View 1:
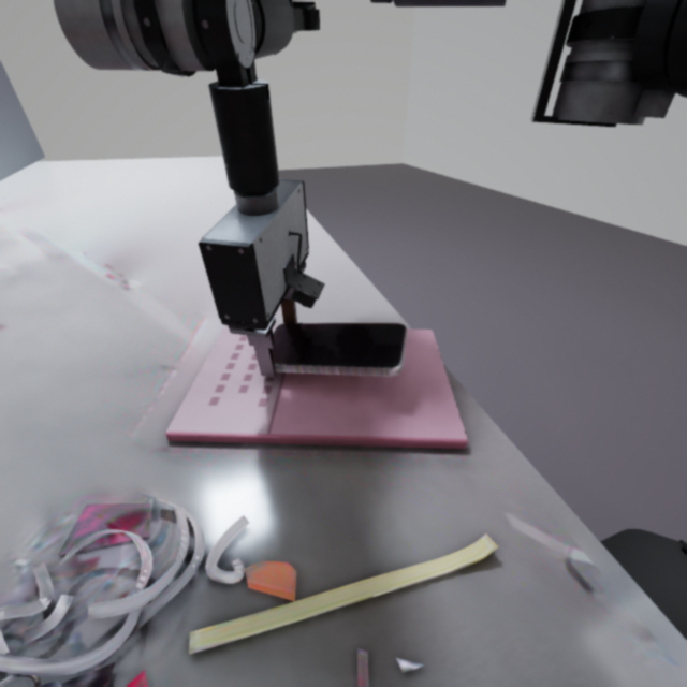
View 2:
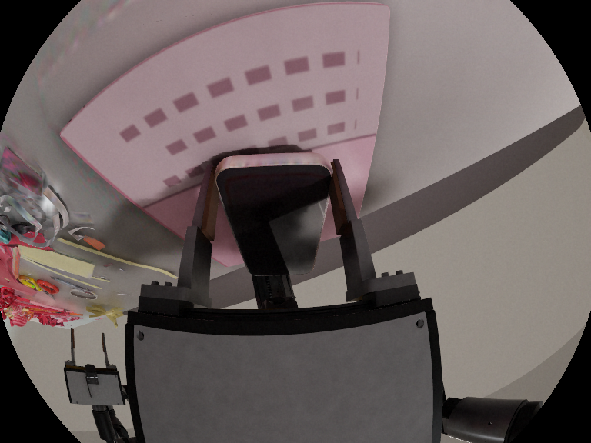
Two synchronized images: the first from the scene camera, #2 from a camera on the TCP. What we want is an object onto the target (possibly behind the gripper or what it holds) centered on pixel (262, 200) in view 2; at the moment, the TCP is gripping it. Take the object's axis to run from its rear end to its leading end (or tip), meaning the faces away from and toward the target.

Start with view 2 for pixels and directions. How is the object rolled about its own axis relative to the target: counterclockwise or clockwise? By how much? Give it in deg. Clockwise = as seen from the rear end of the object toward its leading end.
11 degrees clockwise
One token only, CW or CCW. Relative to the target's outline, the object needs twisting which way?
CCW
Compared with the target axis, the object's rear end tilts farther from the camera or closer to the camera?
closer
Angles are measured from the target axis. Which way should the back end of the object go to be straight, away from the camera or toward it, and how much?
Away from the camera, 9 degrees.
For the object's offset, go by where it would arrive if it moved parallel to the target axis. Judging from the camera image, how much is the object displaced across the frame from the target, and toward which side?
8 mm toward the right
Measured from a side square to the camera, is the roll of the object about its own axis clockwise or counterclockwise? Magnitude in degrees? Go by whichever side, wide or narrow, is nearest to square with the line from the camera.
2 degrees counterclockwise
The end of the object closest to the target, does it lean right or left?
It leans right.
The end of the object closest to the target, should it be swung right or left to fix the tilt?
It should be swung left.
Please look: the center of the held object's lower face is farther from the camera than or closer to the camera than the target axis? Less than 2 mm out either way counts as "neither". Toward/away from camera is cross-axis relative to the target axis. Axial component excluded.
farther
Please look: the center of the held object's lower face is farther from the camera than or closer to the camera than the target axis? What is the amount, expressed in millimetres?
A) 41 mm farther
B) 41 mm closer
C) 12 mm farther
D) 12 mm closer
C
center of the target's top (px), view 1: [323, 371]
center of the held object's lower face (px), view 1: [334, 351]
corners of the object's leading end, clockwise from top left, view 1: [280, 330], [407, 331], [401, 377], [259, 372]
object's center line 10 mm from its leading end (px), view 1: [333, 345]
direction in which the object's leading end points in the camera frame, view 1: [0.16, 0.75, 0.64]
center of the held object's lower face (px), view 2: [277, 227]
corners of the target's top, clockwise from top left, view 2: [56, 135], [391, 4], [355, 231], [226, 267]
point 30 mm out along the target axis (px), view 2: [267, 228]
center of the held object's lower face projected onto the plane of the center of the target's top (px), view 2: [272, 205]
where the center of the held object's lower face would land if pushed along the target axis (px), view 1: [334, 368]
